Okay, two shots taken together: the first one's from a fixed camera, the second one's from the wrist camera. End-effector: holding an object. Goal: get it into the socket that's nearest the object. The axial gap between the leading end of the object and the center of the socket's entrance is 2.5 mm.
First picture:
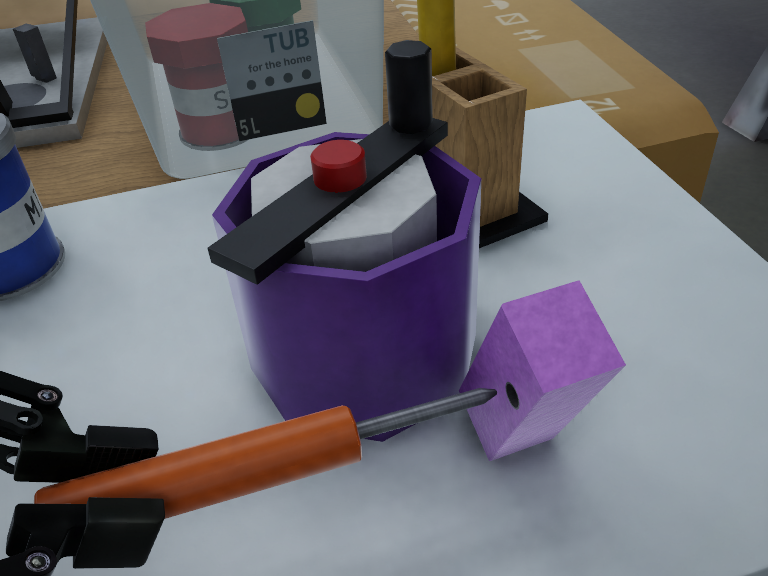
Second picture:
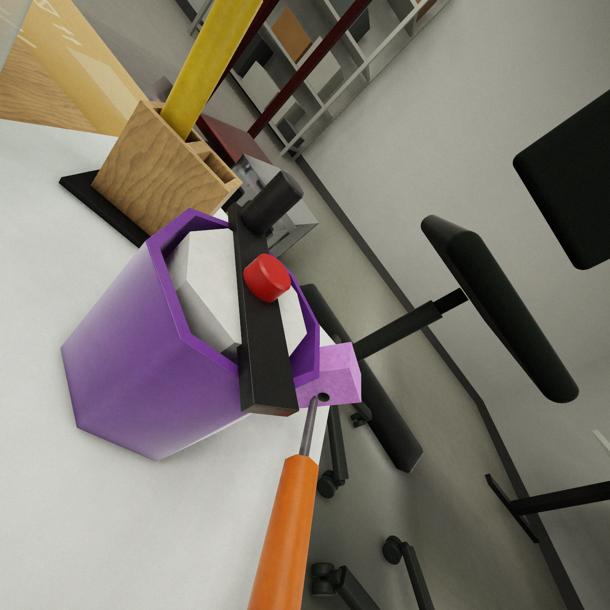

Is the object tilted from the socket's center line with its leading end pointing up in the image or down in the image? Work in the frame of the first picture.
down
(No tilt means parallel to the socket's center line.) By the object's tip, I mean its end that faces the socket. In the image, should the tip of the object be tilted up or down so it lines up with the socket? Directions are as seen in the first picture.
up
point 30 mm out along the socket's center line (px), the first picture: (418, 427)
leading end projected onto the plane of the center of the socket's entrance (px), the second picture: (315, 393)
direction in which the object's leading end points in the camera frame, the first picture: [0.95, -0.22, 0.24]
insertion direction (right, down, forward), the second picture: [0.18, -0.46, 0.87]
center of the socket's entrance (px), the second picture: (323, 397)
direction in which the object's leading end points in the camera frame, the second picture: [0.17, -0.42, 0.89]
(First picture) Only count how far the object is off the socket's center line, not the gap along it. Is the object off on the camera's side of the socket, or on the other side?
the other side
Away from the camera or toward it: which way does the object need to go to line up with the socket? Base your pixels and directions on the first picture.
toward
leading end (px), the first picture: (496, 391)
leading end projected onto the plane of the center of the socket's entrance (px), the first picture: (503, 389)
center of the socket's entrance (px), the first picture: (512, 395)
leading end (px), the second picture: (314, 396)
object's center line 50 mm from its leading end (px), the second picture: (299, 475)
